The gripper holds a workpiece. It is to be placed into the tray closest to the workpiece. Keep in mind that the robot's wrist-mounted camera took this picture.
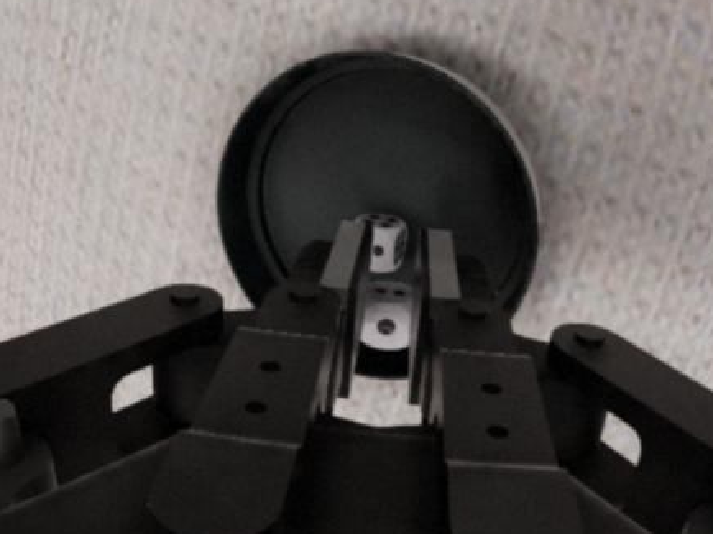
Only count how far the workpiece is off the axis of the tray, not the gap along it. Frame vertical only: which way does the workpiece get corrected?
Toward the top
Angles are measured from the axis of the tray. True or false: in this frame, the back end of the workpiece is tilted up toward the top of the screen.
False
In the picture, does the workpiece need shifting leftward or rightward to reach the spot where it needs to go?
It needs shifting leftward.
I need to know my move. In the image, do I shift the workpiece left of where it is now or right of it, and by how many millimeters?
Left of it, 8 mm
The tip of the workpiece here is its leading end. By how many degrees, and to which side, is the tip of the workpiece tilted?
15.7° to the left
